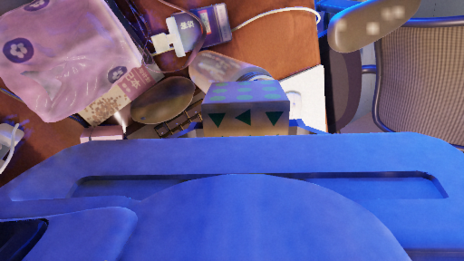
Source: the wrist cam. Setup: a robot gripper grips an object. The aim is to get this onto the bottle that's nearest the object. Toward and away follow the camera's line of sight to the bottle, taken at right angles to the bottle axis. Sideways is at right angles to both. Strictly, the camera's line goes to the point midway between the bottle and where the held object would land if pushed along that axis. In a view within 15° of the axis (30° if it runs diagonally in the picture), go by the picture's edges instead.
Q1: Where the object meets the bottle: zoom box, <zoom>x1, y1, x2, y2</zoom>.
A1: <zoom>150, 40, 320, 210</zoom>
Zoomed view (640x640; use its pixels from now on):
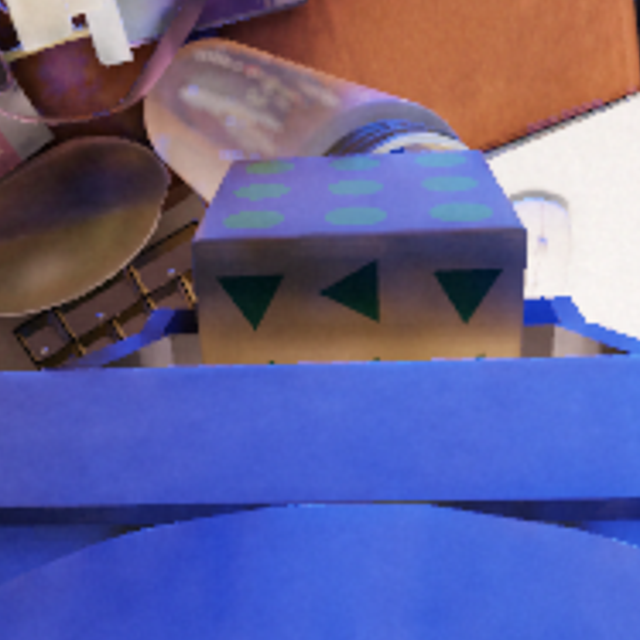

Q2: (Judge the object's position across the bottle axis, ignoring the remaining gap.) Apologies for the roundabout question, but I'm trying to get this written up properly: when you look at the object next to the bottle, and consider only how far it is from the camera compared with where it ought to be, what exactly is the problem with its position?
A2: It's too close to the camera

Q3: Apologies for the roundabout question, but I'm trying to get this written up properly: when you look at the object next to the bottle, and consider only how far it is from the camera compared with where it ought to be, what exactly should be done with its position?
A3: Move it farther from the camera

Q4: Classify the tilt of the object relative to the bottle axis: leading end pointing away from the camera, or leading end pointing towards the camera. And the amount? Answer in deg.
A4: away, 20°

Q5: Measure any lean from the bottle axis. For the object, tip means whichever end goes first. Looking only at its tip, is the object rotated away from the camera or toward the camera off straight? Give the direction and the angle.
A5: Away from the camera, 20°

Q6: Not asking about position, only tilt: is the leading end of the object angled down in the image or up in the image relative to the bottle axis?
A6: up

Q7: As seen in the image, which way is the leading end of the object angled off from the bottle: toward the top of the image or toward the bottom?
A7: top
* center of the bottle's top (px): [415, 233]
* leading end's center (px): [358, 270]
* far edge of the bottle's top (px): [476, 277]
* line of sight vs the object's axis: 21°
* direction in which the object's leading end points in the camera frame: [0.05, -0.44, 0.90]
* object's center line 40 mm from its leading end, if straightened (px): [443, 336]
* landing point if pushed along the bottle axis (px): [322, 242]
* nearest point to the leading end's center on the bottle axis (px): [457, 259]
